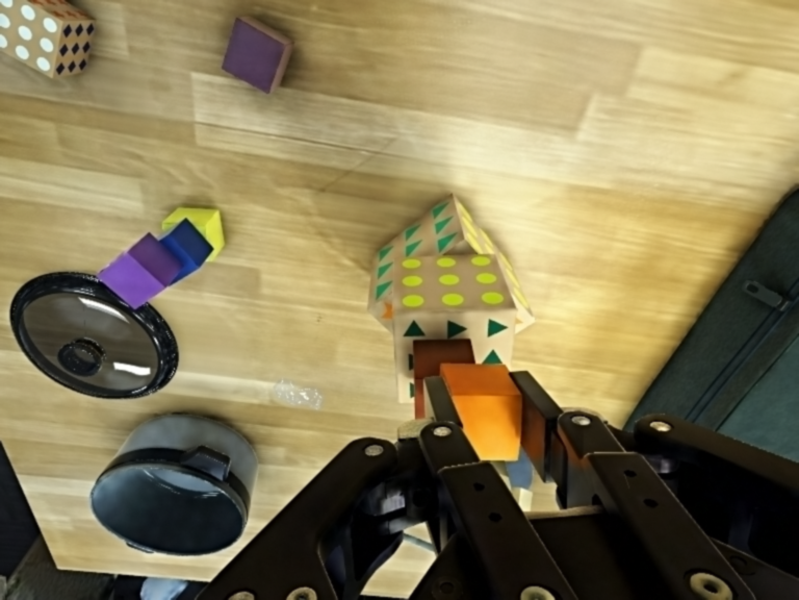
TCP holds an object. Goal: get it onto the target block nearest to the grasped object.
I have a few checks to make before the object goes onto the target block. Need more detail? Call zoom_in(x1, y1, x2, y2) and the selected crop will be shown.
zoom_in(390, 290, 580, 480)
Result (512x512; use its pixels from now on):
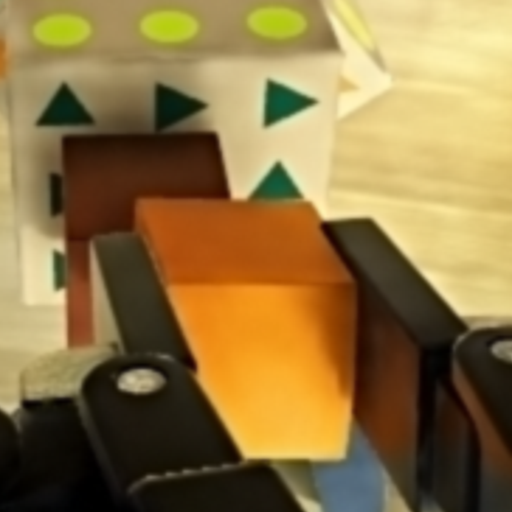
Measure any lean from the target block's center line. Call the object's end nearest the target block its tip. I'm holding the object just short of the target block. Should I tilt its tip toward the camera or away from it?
Toward the camera.
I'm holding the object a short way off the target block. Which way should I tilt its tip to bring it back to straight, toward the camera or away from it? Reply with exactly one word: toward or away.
toward
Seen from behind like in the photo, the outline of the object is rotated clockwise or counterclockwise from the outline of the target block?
clockwise
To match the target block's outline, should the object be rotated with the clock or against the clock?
against
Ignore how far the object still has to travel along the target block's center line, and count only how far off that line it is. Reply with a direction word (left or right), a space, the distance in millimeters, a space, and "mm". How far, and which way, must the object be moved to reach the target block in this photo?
left 10 mm
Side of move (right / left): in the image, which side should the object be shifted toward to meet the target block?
Left
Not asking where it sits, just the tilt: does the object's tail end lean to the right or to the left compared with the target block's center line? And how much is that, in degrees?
right, 6.2 deg
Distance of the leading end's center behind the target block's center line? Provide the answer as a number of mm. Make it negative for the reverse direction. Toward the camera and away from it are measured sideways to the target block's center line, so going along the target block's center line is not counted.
-7
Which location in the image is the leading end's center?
(216, 278)
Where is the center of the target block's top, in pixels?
(150, 298)
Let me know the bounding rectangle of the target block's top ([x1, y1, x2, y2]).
[64, 235, 241, 356]
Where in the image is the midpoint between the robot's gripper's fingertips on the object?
(233, 291)
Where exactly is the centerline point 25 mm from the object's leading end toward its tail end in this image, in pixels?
(257, 372)
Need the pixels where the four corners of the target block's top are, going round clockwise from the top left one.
(64, 239), (241, 235), (231, 353), (66, 356)
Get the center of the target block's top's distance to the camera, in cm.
19.4 cm
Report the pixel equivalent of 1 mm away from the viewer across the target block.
4.8
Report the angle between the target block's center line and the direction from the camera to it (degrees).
45.2 deg
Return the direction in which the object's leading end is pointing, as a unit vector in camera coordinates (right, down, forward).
[-0.06, -0.28, 0.96]
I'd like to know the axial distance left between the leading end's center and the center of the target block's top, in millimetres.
5 mm
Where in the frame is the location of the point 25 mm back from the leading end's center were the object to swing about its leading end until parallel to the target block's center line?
(241, 416)
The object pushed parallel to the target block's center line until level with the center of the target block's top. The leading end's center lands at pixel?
(212, 255)
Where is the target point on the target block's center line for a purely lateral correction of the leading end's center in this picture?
(153, 321)
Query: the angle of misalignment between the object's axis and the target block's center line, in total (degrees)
16.8 deg
